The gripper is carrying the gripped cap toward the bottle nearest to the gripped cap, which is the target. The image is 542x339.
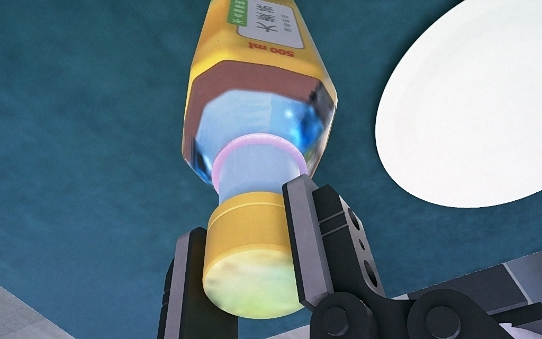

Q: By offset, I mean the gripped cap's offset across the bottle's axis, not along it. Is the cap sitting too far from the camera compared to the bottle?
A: Yes
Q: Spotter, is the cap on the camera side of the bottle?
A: No
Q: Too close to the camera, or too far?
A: Too far.
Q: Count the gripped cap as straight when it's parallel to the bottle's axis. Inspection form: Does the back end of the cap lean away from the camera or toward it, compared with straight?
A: The back end leans 2° away from the camera.
